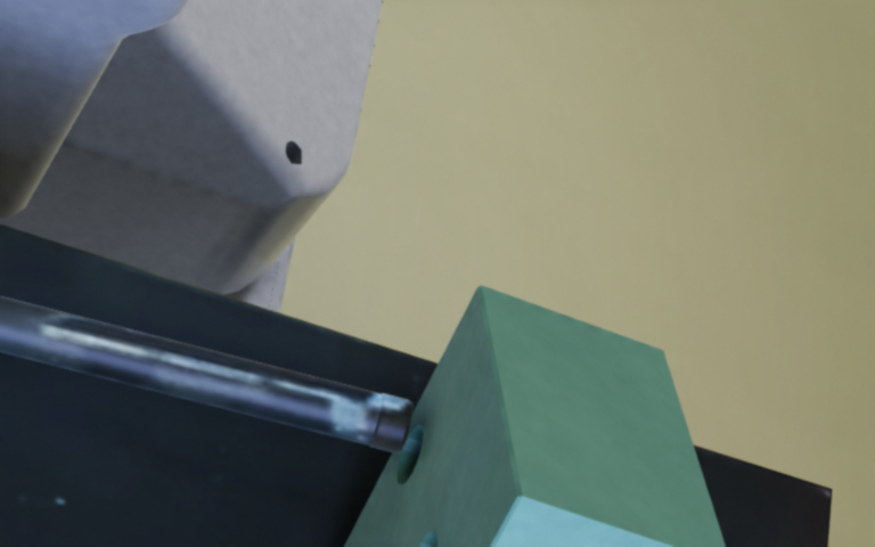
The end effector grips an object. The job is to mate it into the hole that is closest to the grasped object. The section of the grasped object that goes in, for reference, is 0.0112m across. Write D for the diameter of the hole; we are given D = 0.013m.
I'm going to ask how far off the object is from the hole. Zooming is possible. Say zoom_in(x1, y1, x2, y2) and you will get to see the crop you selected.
zoom_in(220, 217, 550, 547)
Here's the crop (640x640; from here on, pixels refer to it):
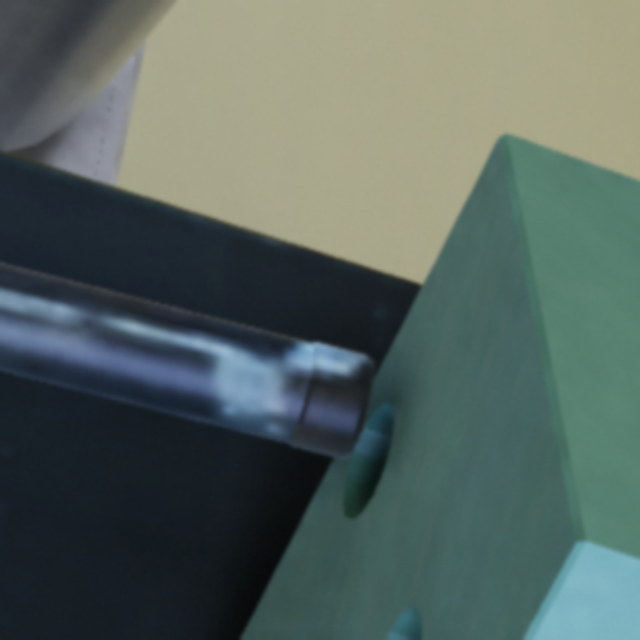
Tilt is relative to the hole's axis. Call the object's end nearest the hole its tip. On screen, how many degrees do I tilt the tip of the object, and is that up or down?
4°, down
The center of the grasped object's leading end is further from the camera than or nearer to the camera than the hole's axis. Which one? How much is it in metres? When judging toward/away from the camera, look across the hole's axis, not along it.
nearer, 0.0028 m
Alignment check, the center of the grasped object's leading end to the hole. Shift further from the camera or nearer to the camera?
further
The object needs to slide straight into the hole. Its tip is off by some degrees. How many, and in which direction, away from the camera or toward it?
7 degrees, toward the camera.
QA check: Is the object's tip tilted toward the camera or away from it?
The tip is tilted 7° toward the camera.
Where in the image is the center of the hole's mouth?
(368, 461)
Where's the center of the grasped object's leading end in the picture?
(361, 408)
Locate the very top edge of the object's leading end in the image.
(374, 356)
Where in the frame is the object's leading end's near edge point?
(369, 411)
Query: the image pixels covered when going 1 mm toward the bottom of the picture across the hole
9.6
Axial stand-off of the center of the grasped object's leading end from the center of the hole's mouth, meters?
0.0034 m
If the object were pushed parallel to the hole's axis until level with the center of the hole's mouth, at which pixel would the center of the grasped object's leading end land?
(390, 418)
